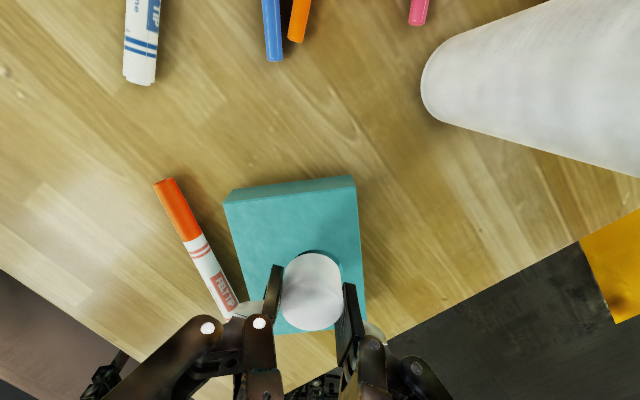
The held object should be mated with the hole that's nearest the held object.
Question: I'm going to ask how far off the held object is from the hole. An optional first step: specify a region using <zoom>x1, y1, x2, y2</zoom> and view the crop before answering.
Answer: <zoom>250, 190, 380, 320</zoom>
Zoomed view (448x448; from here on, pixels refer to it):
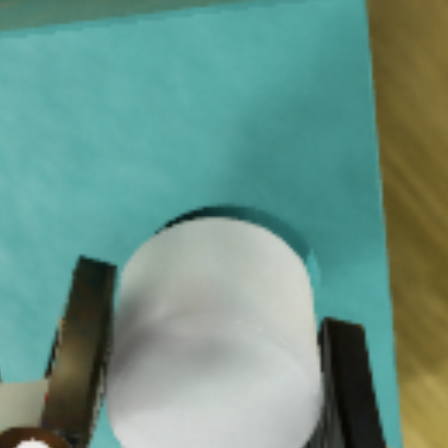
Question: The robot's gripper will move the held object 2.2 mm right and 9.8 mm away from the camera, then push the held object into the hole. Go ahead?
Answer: Yes. It's already straight, so go ahead.
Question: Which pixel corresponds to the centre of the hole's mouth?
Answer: x=227, y=283
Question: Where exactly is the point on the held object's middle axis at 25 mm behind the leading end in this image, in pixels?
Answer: x=214, y=404
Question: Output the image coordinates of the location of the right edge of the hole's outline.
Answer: x=318, y=284
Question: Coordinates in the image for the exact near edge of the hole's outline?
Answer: x=228, y=204
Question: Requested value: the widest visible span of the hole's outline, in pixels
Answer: 184 px
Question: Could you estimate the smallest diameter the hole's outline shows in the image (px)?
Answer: 150 px
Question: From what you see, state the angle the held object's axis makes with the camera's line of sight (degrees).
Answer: 38 degrees
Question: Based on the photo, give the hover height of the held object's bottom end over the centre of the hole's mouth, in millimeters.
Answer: 17.4 mm
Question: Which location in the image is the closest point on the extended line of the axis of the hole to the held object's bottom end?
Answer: x=226, y=343
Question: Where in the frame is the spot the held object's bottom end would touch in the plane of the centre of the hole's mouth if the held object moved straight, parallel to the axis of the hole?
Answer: x=216, y=241
